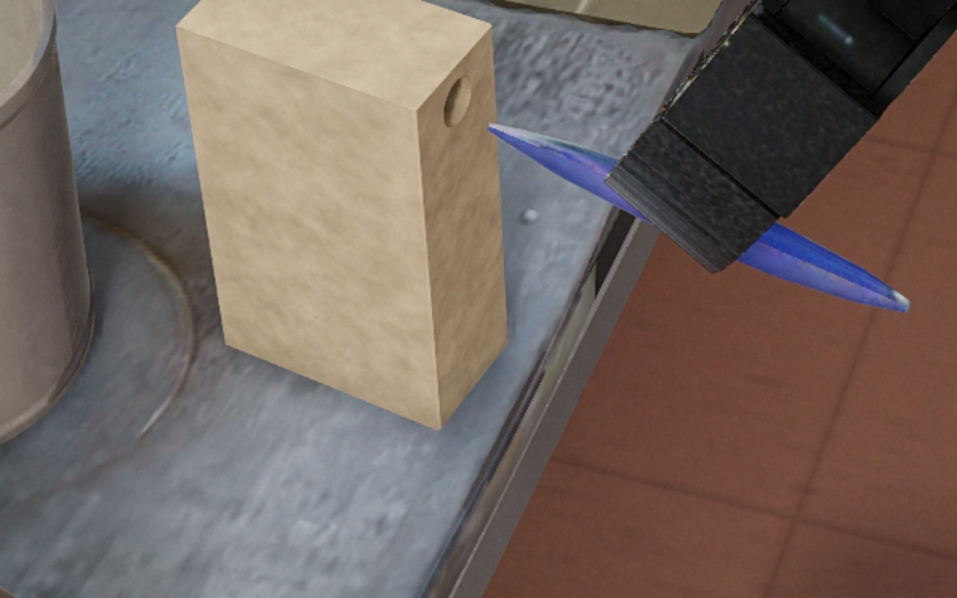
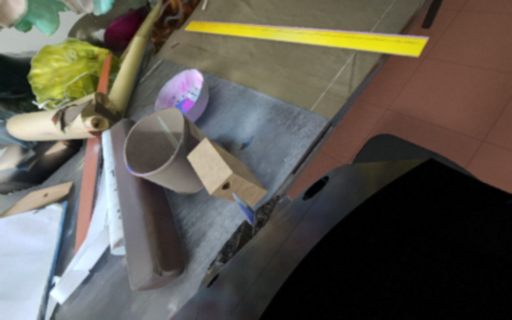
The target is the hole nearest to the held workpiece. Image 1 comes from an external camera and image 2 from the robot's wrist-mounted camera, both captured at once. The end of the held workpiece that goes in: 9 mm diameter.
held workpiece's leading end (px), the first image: (488, 126)
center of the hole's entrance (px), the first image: (457, 101)
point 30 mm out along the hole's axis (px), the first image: (597, 150)
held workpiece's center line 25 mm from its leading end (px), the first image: (606, 177)
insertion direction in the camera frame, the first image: [-0.86, -0.33, 0.38]
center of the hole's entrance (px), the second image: (227, 185)
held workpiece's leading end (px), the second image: (232, 192)
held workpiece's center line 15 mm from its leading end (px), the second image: (242, 204)
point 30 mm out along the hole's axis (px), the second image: (245, 211)
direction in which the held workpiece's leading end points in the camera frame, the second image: [-0.64, -0.64, 0.42]
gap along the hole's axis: 0.0069 m
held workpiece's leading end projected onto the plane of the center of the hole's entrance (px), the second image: (228, 186)
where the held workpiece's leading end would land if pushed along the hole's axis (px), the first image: (456, 115)
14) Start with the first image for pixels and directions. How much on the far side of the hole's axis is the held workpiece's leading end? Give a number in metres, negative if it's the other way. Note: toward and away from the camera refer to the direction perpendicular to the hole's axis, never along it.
0.0017
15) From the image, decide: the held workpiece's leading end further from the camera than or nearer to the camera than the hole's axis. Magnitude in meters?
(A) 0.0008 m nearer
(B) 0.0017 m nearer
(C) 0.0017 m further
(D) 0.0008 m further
C
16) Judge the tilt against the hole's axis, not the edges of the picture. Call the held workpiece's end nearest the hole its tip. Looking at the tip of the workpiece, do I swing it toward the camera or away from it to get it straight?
Away
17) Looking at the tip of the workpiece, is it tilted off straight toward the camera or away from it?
Toward
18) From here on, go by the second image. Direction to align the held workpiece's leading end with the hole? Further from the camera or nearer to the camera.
nearer
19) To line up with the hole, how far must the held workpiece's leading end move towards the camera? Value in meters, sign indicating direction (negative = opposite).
0.0030
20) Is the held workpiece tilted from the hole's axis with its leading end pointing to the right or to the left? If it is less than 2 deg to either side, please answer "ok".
left
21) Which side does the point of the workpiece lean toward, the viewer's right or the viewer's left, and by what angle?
The viewer's left, 4.0°
